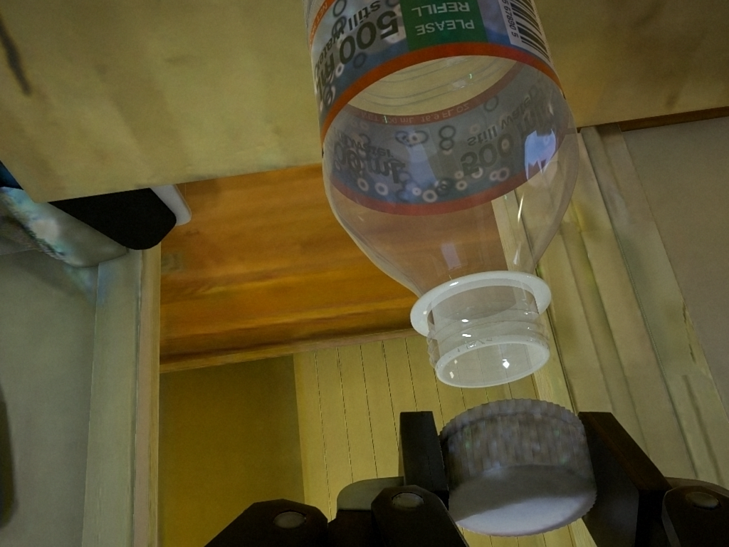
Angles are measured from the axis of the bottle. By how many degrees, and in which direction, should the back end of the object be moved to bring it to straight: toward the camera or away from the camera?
15°, away from the camera
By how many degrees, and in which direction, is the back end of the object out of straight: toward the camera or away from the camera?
15°, toward the camera
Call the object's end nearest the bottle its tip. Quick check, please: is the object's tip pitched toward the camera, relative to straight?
No
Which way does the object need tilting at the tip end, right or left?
Left
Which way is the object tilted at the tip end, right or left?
Right
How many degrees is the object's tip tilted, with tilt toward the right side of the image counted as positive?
3°
